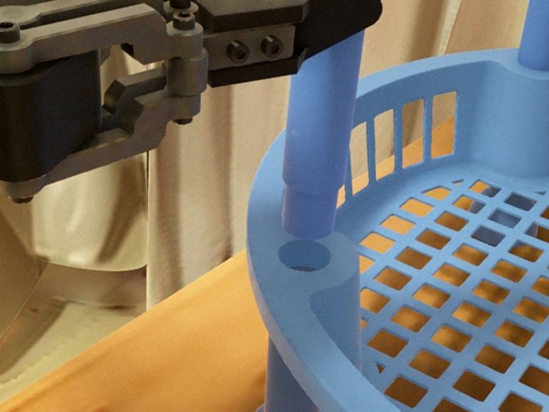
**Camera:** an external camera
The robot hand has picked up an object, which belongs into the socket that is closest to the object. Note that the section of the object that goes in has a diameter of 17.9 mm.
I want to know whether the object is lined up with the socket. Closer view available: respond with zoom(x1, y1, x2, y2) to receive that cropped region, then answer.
zoom(190, 60, 480, 350)
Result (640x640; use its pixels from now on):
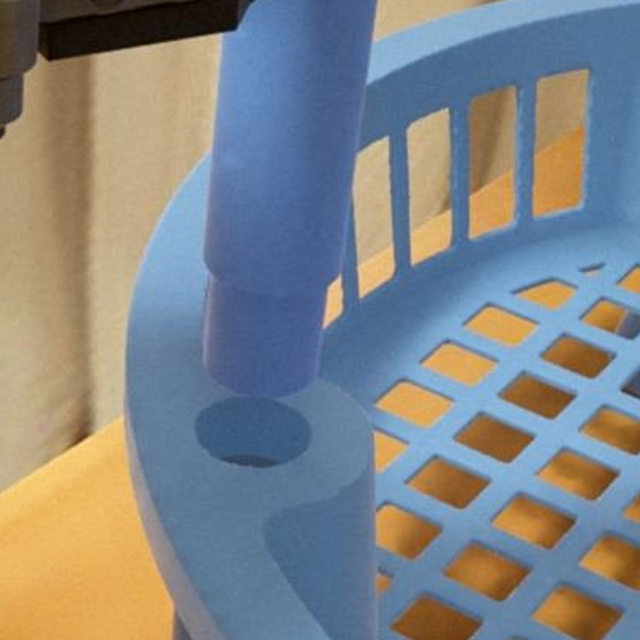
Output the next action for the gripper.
It's lined up and straight, so guide it straight in.
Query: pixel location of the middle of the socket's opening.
[253, 430]
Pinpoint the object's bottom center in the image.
[260, 369]
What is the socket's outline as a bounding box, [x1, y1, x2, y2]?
[194, 396, 311, 466]
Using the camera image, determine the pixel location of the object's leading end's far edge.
[262, 337]
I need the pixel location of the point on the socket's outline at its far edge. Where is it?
[255, 396]
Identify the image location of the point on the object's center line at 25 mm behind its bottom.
[275, 231]
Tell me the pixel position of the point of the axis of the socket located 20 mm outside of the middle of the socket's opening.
[261, 326]
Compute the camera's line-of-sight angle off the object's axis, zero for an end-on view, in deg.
55.6°
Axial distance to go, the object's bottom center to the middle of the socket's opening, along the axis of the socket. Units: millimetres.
12.2 mm
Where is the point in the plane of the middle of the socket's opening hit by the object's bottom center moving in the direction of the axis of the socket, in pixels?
[254, 431]
